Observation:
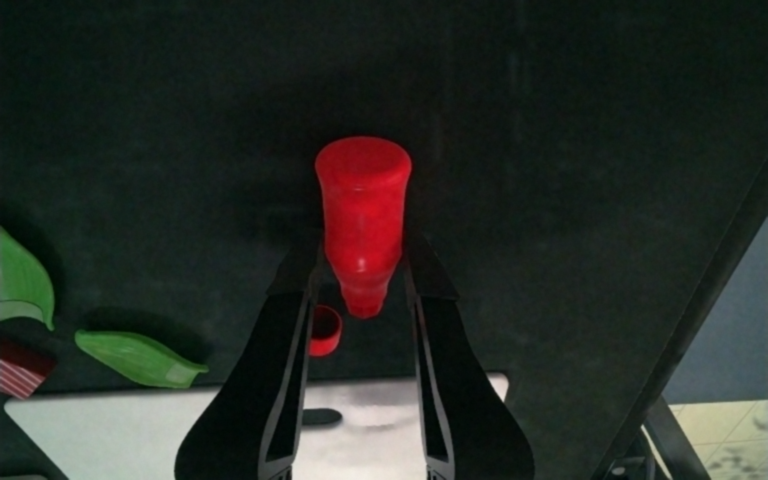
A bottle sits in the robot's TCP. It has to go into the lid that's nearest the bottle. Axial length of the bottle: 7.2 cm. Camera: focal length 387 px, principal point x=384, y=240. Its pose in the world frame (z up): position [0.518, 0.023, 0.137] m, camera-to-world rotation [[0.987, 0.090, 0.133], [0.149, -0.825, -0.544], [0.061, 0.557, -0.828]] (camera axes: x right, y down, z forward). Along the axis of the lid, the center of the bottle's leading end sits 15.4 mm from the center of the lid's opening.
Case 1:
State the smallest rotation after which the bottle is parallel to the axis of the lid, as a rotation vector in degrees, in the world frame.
[1, 1, -10]
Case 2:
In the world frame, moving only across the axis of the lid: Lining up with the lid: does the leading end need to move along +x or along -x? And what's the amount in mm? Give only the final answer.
18 mm -x
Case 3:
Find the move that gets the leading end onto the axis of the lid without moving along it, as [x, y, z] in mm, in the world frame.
[-17.8, 0.8, 0.1]
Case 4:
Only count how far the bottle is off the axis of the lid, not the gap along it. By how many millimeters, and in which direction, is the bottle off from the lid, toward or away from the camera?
2 mm away from the camera
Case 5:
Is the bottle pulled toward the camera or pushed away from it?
pushed
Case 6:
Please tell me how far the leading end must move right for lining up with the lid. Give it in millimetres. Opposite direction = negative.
-18
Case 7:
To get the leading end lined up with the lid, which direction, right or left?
Left
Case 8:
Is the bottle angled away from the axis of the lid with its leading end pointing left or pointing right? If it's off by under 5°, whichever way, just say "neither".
Right
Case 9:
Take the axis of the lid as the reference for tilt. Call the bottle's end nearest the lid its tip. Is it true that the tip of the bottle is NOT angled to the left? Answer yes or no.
yes
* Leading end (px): x=364, y=304
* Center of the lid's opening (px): x=319, y=322
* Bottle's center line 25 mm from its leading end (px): x=364, y=262
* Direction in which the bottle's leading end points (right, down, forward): [-0.03, 0.76, 0.65]
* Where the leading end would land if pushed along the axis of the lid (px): x=358, y=325
